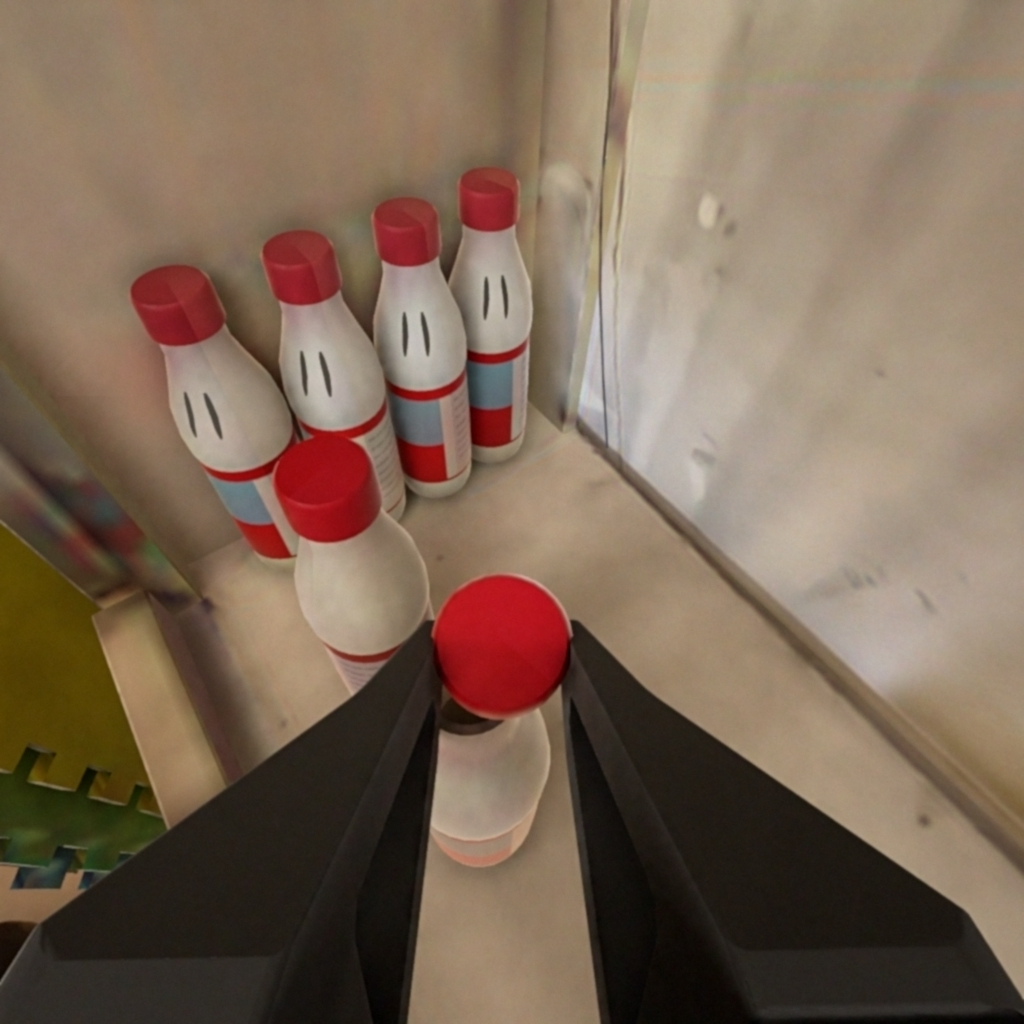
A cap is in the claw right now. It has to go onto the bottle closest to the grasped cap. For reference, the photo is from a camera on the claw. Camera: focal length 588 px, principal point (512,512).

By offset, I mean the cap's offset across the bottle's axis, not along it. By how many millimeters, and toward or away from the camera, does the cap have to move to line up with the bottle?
3.6 mm toward the camera.

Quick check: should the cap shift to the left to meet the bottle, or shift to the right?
It should shift to the left.

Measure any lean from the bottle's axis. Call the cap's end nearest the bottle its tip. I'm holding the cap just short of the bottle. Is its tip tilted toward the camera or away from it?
Away from the camera.

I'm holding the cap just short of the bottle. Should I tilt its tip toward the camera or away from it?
Toward the camera.
